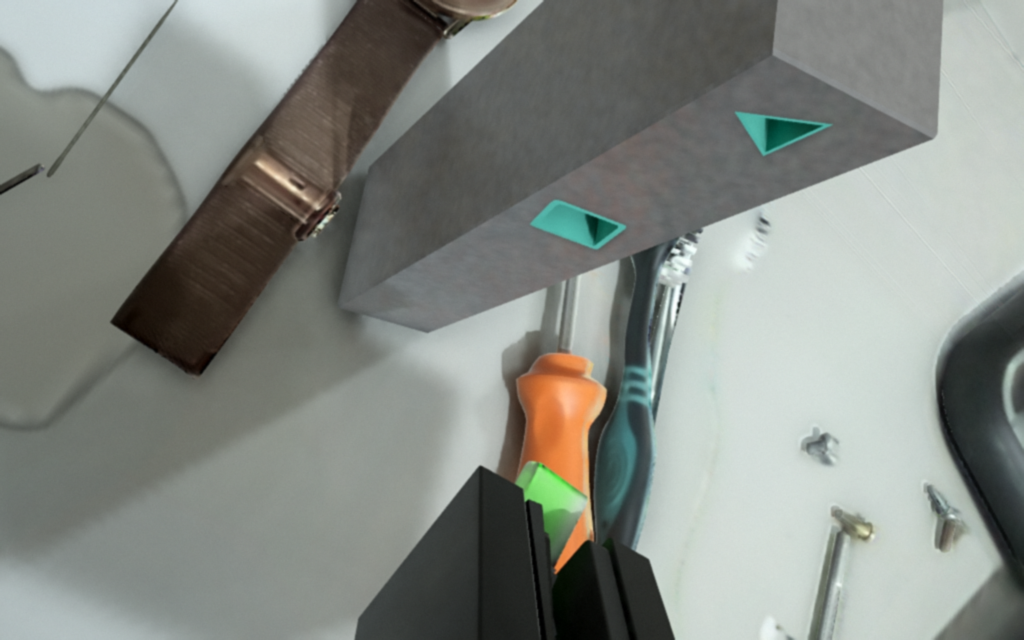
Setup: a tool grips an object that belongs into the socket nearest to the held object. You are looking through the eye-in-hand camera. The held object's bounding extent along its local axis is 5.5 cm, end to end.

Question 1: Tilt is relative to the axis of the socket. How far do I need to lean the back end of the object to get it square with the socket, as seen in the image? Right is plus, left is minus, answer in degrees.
19°
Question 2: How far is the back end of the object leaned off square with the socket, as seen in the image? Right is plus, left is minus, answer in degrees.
-19°
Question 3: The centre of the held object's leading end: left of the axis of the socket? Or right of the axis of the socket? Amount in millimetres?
2.8 mm right
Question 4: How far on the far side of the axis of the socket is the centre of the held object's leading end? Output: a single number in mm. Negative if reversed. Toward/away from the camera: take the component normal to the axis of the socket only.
0.6
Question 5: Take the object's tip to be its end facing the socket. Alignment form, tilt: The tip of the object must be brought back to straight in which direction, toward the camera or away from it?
The tip must be brought back 2° toward the camera.
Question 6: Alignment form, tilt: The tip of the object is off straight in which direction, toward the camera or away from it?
The tip is off straight by 2° away from the camera.
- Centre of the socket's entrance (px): (577, 225)
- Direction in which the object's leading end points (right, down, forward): [0.48, -0.84, 0.26]
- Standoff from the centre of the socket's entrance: 36.1 mm
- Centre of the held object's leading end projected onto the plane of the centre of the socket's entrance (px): (596, 230)
